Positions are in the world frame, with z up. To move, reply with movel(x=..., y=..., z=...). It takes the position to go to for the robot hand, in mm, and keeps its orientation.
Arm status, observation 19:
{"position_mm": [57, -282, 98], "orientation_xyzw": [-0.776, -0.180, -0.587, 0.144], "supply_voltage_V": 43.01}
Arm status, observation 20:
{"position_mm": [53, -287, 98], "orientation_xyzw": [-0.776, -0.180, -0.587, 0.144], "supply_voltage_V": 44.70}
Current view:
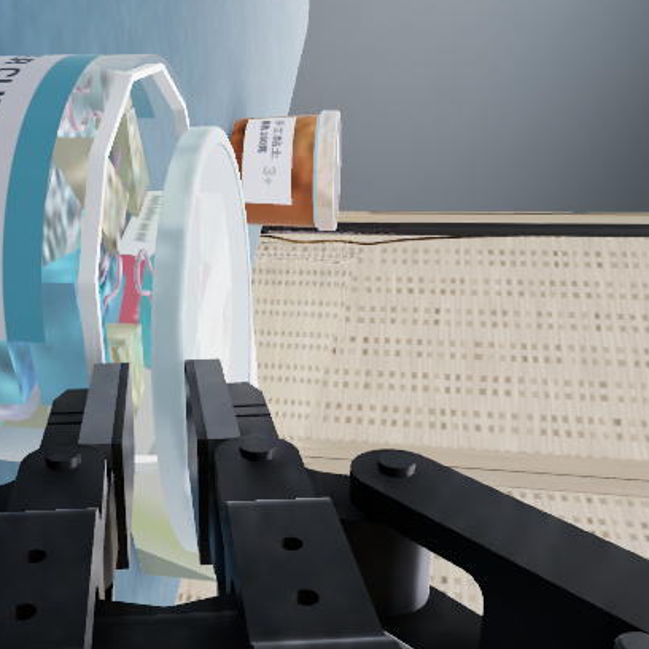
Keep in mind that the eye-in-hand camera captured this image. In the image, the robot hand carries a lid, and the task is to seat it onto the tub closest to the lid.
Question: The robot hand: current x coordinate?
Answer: 53 mm
